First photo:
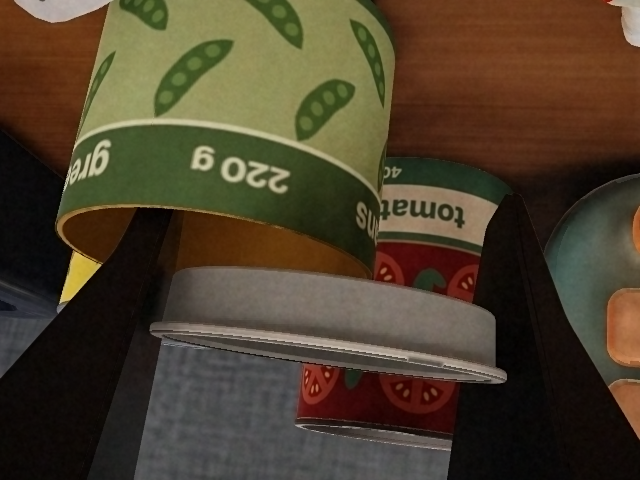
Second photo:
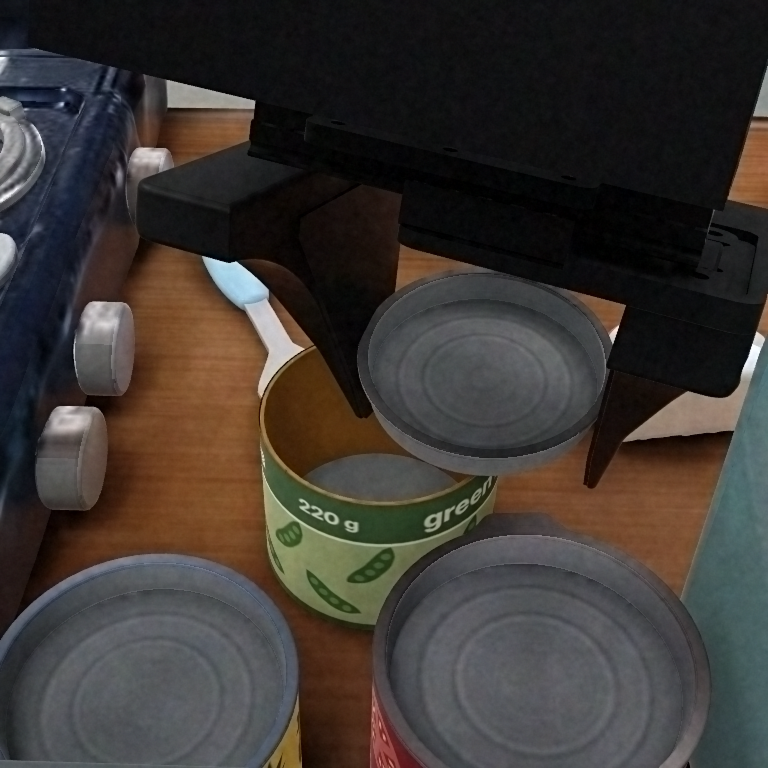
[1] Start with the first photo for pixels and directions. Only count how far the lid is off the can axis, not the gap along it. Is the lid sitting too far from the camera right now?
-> No
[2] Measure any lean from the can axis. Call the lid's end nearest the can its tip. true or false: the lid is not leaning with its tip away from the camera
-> true
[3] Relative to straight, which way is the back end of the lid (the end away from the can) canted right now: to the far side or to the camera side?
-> Far side
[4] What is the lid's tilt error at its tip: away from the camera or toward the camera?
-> The tip is off by 6° toward the camera.
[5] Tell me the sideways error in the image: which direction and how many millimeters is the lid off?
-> Right, 23 mm
